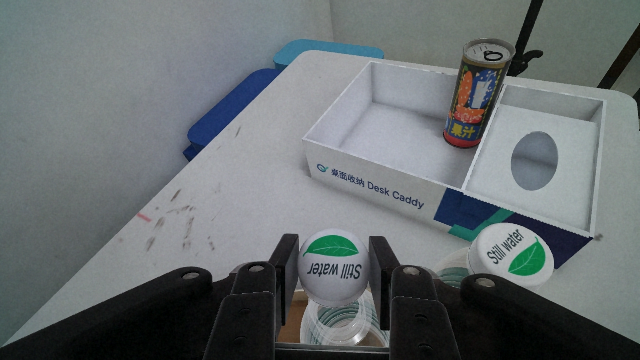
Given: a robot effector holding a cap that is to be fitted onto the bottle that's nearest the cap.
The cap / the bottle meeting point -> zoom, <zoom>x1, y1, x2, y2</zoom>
<zoom>260, 200, 420, 360</zoom>
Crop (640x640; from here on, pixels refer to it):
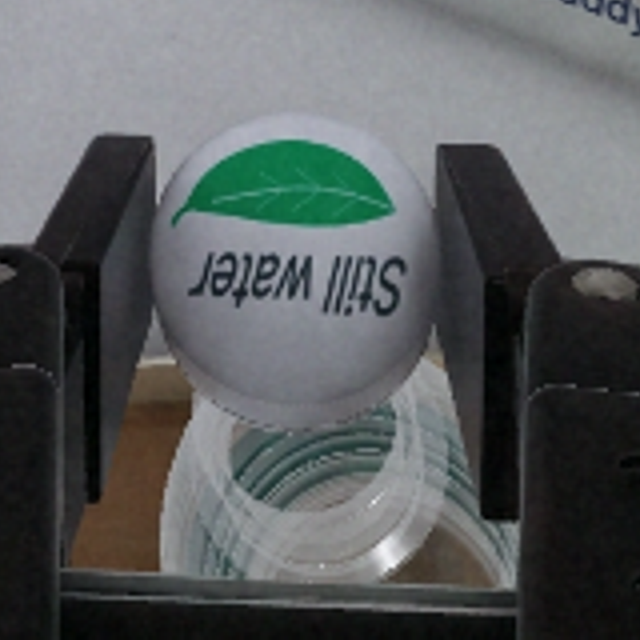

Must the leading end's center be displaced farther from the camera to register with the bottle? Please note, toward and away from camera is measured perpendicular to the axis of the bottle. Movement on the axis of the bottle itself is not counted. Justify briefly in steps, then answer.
Leading end at [295, 283], bottle at [301, 406]
Gap along the axis ≈ 4.1 mm
Pushed straight on, it lands at [299, 296]
Its miss has a component of 105.0 px farther from the camera
Scale that way ≈ 8.62 px/mm
Offset = 105.0 / 8.62 = 12.2 mm
=> no

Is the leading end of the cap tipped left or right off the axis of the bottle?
left

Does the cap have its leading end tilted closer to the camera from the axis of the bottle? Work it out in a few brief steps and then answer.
Leading end at [295, 283]
10 mm back along its center line: [294, 260]
If it were straight, that would be at [285, 248]
The difference has a component of 13.5 px closer to the camera
At about 8.63 px/mm, that's 13.5 / 8.63 = 1.6 mm
Its back end leans asin(1.6 / 10) = 9° that way, so its leading end points farther from the camera
=> no

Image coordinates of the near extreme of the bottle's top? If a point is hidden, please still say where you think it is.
[337, 526]

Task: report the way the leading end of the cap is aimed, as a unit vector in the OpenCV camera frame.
[0.05, 0.52, 0.85]

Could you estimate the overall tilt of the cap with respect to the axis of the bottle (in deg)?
10
